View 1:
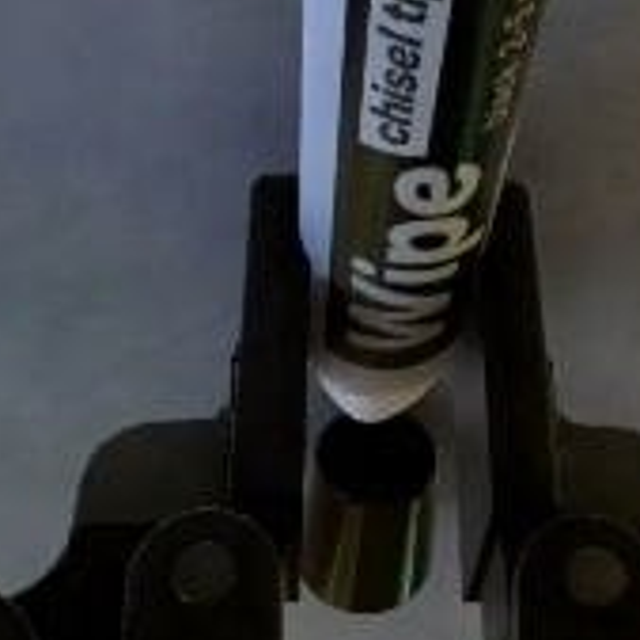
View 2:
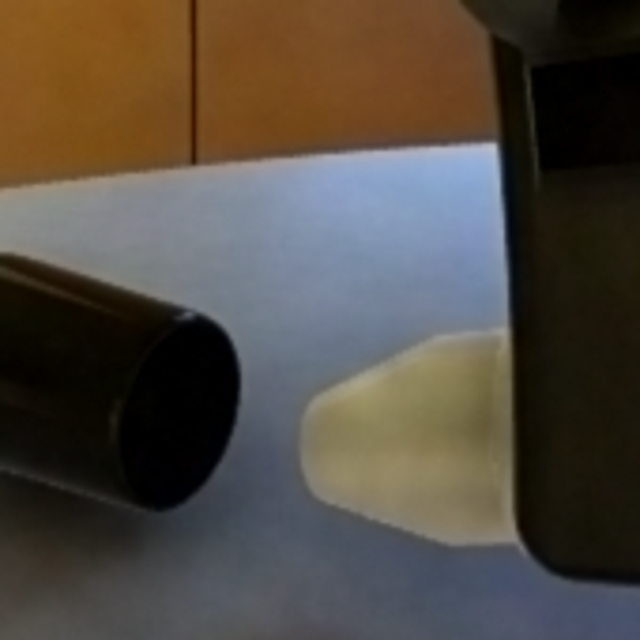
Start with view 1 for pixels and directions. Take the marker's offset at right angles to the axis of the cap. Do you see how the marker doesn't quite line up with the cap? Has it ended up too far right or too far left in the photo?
It's ended up too far left.

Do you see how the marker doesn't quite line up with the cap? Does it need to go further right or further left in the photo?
It needs to go further right.

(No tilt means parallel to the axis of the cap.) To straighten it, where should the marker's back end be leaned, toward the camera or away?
It should be leaned away from the camera.

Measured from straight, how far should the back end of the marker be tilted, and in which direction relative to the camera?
16.9°, away from the camera
